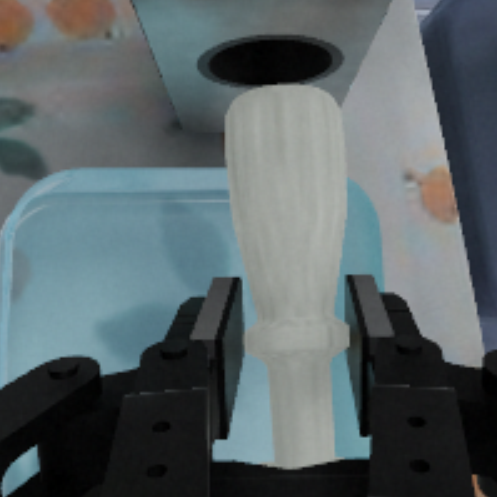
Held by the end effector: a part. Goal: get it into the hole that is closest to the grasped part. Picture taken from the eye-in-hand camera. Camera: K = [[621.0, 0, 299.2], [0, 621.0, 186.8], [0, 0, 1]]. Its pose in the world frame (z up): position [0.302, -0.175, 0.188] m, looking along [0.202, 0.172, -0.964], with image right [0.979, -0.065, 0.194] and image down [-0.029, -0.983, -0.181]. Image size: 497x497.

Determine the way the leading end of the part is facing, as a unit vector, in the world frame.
[0.01, 1.00, -0.06]

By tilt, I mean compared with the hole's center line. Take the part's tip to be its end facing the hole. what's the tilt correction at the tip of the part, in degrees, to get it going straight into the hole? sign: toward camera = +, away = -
+4°

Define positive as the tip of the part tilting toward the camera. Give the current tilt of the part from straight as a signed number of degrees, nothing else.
-4

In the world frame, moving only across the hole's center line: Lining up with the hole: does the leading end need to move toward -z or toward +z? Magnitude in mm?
0.3 mm -z

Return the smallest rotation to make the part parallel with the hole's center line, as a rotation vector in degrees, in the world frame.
[4, 0, 1]

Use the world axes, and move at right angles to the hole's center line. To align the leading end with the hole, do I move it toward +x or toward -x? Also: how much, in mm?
2.5 mm -x

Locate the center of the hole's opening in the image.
(270, 64)

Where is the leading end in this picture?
(282, 102)

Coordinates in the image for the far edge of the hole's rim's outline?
(272, 85)

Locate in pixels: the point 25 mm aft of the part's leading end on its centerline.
(288, 194)

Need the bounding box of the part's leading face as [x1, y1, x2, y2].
[229, 81, 334, 120]

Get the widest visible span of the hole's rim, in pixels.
124

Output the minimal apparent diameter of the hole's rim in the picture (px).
46

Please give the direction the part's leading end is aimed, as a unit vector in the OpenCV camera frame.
[-0.07, -0.97, 0.23]

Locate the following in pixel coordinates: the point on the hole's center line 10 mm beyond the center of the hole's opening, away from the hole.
(272, 100)

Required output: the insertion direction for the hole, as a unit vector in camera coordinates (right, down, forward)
[-0.06, -0.98, 0.17]

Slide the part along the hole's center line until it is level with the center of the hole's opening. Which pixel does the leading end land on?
(279, 64)

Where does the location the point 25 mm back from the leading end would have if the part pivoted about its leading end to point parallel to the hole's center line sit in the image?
(288, 195)

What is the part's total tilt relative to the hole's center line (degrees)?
4
